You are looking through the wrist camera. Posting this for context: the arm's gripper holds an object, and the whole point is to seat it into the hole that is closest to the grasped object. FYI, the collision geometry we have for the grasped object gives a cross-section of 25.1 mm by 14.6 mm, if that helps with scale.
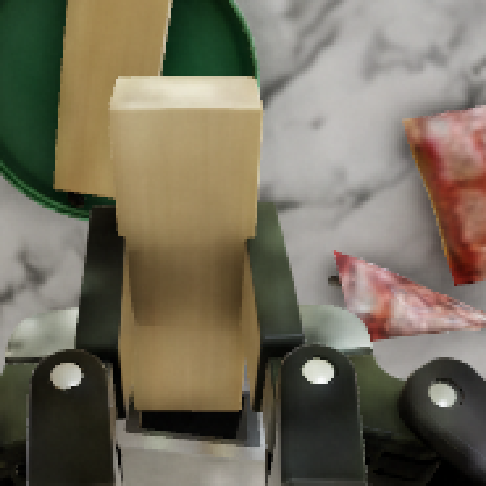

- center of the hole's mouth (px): (194, 412)
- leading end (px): (187, 388)
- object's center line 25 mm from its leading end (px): (187, 312)
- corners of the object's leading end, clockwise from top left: (138, 366), (238, 366), (240, 412), (134, 411)
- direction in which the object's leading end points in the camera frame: [0.03, 0.73, 0.69]
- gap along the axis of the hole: 5 mm
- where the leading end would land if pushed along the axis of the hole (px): (185, 402)
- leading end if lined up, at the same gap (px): (196, 398)
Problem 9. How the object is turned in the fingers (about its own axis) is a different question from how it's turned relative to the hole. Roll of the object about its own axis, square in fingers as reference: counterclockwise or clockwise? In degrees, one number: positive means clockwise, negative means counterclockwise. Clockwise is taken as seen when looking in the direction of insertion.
+2
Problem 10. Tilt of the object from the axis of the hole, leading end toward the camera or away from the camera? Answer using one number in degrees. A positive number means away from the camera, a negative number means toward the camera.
+8
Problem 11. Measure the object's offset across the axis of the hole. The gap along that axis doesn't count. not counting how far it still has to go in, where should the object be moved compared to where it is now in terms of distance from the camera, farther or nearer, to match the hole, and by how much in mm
nearer, 3 mm
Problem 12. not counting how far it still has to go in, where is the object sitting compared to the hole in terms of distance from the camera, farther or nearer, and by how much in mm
farther, 3 mm
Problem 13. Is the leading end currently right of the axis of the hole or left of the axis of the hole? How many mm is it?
3 mm left
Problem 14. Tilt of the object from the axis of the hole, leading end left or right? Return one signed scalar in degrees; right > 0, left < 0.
+6
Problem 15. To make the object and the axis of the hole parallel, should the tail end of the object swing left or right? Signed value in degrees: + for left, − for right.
-6
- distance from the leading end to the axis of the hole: 4 mm
